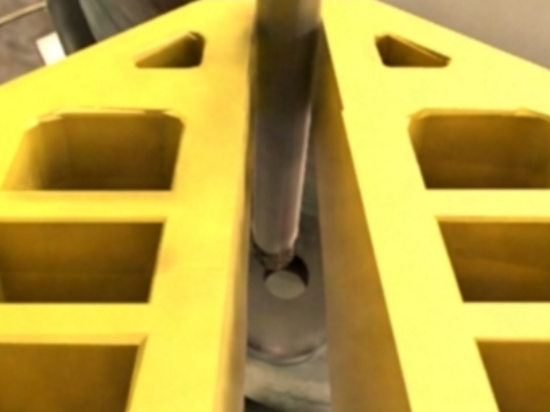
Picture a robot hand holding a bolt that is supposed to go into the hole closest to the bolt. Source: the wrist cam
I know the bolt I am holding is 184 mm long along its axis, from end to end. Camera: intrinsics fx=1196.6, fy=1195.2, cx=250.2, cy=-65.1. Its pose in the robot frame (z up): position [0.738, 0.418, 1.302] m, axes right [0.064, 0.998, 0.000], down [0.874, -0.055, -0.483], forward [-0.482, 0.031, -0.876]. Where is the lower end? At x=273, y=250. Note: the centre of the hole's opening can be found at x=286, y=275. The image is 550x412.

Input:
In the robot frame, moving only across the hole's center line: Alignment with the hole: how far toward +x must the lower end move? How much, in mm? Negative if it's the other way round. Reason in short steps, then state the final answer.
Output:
Move to the right ≈ 1.6 mm, along [0.06, 1.00, 0.00]
Move toward the bottom of the picture ≈ 2.4 mm, along [1.00, -0.06, 0.00]
x: 1.6 × 0.06 + 2.4 × 1.0 = 2.5 mm
=> 2.5
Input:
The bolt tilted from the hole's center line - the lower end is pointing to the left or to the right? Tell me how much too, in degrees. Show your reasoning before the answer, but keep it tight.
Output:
Lower end at x=273, y=250
50 mm back along its center line: x=283, y=89
If it were straight, that would be at x=283, y=112
The difference has a component of 1.1 px to the right
At about 10.91 px/mm, that's 1.1 / 10.91 = 0.1 mm
Its top leans asin(0.1 / 50) = 0° that way
=> 0 degrees
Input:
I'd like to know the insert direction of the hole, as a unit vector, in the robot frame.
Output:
[0.00, 0.00, -1.00]
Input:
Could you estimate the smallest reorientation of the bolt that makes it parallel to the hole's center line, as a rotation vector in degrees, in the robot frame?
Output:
[0, 3, 0]
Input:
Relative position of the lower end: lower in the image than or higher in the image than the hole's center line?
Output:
higher
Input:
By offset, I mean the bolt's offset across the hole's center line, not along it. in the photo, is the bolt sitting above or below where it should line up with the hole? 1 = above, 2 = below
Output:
1
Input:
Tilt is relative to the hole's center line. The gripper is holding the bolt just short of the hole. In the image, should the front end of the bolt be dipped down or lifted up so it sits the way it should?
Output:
up
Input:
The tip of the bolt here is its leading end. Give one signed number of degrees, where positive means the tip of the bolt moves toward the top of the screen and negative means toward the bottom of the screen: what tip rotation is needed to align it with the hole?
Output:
3
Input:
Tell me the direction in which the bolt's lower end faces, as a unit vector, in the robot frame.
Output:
[0.05, 0.00, -1.00]
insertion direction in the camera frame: [0.00, 0.48, 0.88]
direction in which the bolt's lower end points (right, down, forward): [0.00, 0.52, 0.85]
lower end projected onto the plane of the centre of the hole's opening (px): x=273, y=256
